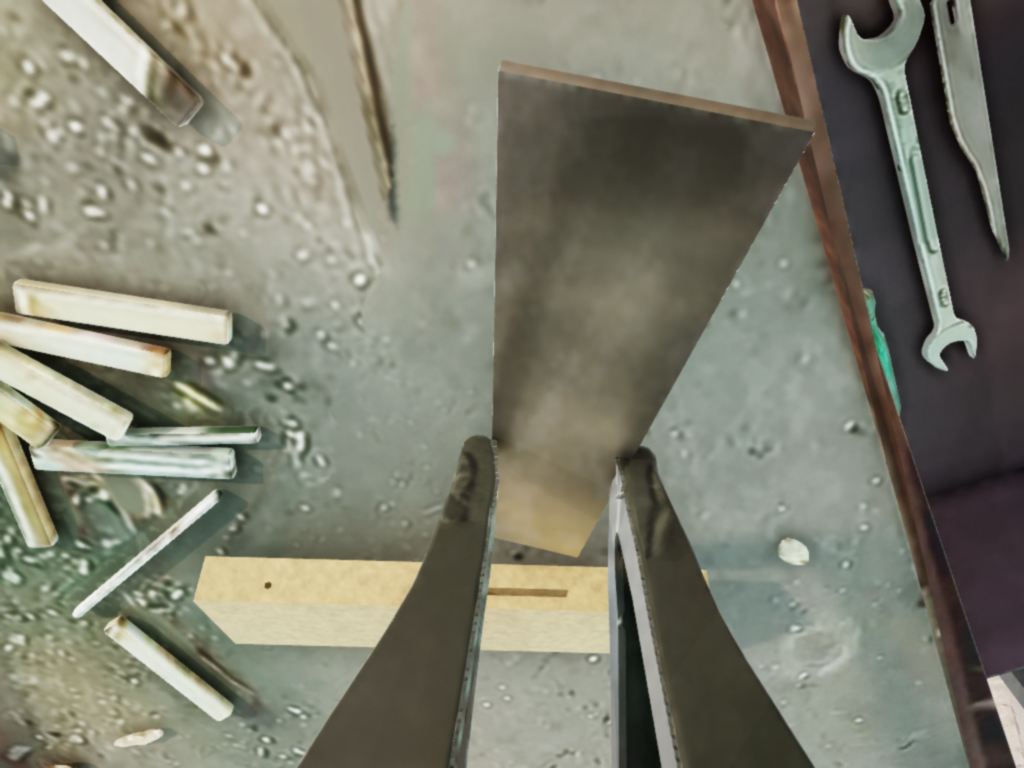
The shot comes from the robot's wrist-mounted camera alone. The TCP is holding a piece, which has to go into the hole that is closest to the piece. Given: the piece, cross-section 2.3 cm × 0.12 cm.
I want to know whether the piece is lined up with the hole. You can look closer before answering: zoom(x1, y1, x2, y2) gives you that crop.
zoom(360, 300, 740, 680)
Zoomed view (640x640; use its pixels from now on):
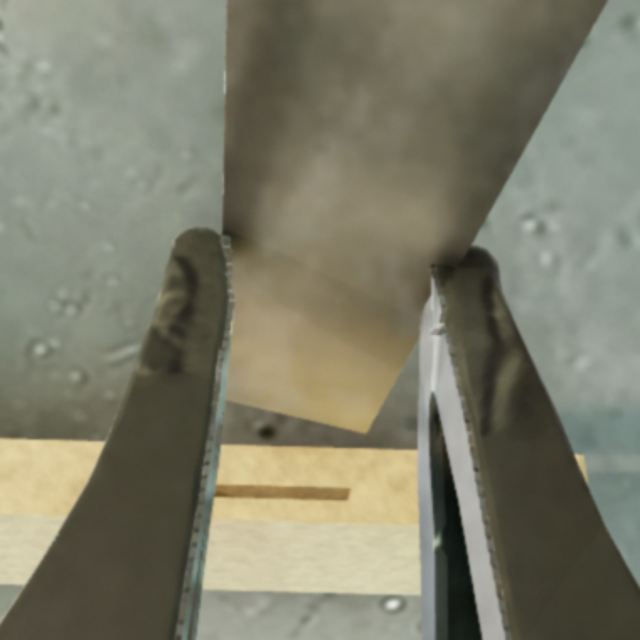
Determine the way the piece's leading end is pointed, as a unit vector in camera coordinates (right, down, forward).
[-0.03, 0.41, 0.91]
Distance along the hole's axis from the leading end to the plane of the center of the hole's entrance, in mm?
9.3 mm
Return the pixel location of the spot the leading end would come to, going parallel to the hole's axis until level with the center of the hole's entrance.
[290, 435]
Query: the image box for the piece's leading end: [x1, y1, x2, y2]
[219, 391, 367, 434]
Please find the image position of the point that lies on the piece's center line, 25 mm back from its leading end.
[304, 372]
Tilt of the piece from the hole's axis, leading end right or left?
Left
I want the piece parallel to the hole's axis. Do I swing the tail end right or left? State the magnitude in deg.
2 deg left
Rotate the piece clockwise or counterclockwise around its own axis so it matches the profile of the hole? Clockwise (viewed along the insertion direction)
Counterclockwise
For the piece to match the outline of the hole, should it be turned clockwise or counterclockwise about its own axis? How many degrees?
12 deg counterclockwise
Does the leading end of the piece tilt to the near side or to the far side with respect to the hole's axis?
Far side
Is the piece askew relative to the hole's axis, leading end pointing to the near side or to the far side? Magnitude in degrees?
10 deg to the far side
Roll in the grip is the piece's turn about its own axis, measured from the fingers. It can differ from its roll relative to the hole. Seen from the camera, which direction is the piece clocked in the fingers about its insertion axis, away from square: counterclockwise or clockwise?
clockwise
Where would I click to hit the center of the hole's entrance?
[274, 492]
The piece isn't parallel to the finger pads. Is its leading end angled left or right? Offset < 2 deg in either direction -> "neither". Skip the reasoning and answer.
neither
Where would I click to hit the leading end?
[293, 412]
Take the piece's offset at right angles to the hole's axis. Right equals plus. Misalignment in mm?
1.3 mm
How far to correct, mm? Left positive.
1.3 mm
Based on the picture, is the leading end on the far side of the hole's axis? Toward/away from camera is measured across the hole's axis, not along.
Yes
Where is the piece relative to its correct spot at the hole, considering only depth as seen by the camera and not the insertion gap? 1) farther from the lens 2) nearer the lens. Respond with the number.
1
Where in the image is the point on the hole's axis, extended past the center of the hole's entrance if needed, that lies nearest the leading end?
[277, 471]
